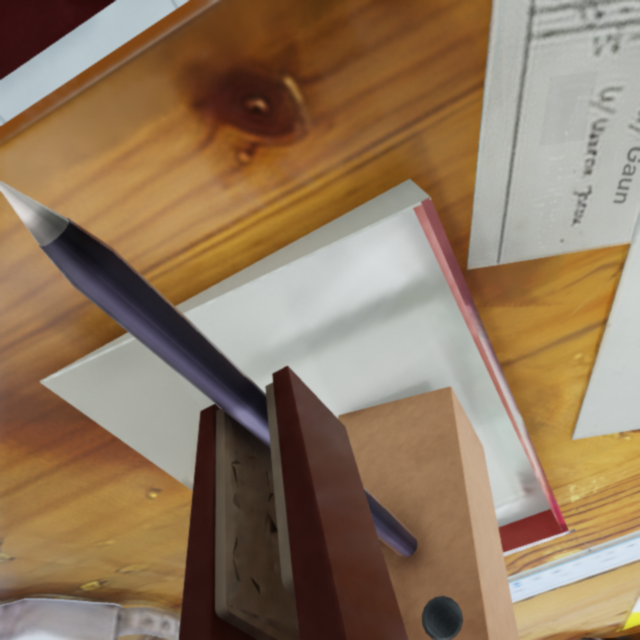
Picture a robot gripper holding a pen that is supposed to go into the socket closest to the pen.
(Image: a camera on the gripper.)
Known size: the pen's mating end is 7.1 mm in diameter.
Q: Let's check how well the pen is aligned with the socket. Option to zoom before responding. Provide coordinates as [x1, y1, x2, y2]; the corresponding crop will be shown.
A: [330, 420, 550, 640]
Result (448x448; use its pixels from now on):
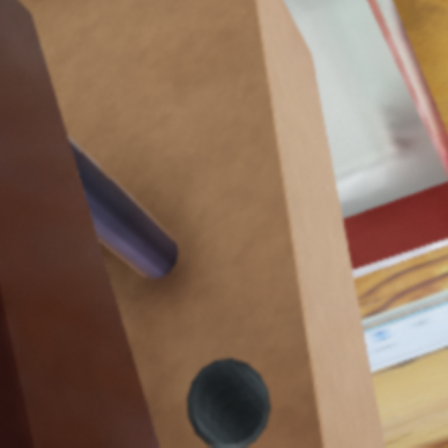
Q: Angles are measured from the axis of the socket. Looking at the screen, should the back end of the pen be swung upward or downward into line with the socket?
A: upward
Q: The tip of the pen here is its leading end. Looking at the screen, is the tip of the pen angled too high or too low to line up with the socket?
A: Too high
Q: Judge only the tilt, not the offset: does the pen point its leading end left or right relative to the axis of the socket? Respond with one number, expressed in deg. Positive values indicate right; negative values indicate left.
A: 3.2
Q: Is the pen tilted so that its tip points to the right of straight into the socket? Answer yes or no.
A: yes
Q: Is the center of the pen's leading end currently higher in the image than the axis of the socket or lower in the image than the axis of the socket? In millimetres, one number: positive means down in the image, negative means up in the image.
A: -19.3
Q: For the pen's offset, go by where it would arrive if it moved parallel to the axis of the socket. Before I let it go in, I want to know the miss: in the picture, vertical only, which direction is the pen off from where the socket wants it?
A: Up
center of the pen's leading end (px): [158, 256]
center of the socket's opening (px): [227, 403]
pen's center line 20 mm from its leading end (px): [94, 199]
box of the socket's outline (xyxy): [192, 365, 263, 444]
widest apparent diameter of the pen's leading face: 51 px
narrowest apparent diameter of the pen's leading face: 44 px
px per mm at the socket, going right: 8.0
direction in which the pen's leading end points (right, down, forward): [0.50, 0.61, 0.62]
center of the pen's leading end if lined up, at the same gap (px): [226, 402]
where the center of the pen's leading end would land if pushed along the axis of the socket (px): [160, 258]
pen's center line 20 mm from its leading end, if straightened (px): [101, 191]
